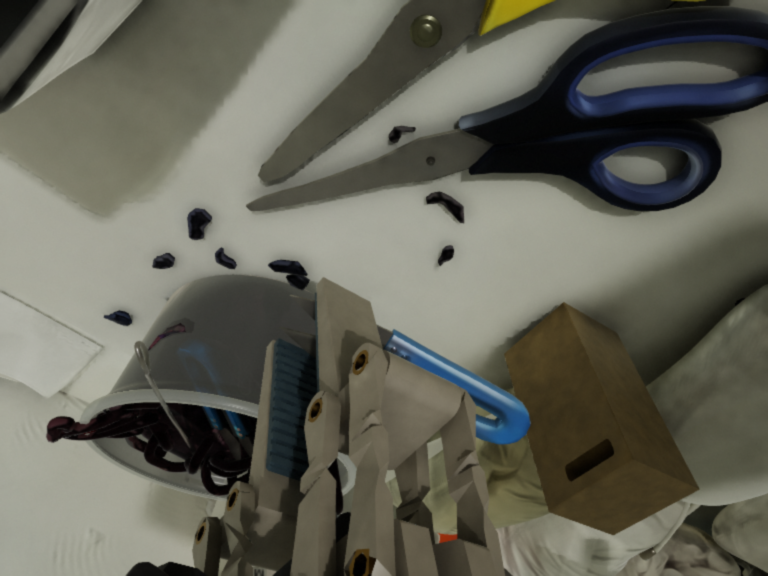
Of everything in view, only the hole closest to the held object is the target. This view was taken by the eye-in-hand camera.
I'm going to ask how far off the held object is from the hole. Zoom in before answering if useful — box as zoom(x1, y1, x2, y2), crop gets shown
zoom(420, 330, 650, 560)
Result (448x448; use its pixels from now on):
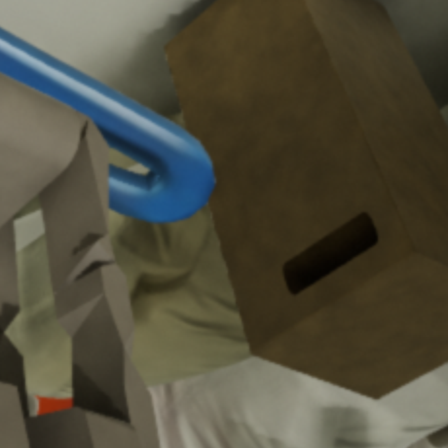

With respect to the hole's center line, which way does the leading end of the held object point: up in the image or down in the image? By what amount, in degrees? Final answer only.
Down, 4°

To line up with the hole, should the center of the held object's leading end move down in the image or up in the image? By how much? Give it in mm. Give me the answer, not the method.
Down, 0.3 mm

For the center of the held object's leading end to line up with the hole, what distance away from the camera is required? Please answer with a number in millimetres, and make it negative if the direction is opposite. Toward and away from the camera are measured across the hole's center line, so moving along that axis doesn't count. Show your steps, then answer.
Leading end at [203, 198], hole at [328, 254]
Gap along the axis ≈ 34.5 mm
Pushed straight in, it lands at [318, 248]
Its miss has a component of 11.2 px farther from the camera
Scale that way ≈ 3.76 px/mm
Offset = 11.2 / 3.76 = 3.0 mm
=> -3.0

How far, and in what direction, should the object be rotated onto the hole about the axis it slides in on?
11 degrees clockwise

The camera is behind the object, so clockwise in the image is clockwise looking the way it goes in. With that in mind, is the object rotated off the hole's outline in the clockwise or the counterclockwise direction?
It's rotated off in the counterclockwise direction.

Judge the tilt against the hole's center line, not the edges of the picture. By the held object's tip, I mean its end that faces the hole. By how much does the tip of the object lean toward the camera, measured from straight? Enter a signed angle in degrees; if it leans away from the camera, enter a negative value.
10°
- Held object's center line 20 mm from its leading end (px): [124, 157]
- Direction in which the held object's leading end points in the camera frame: [0.85, 0.47, 0.21]
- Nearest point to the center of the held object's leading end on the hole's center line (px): [212, 204]
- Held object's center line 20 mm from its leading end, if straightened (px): [130, 167]
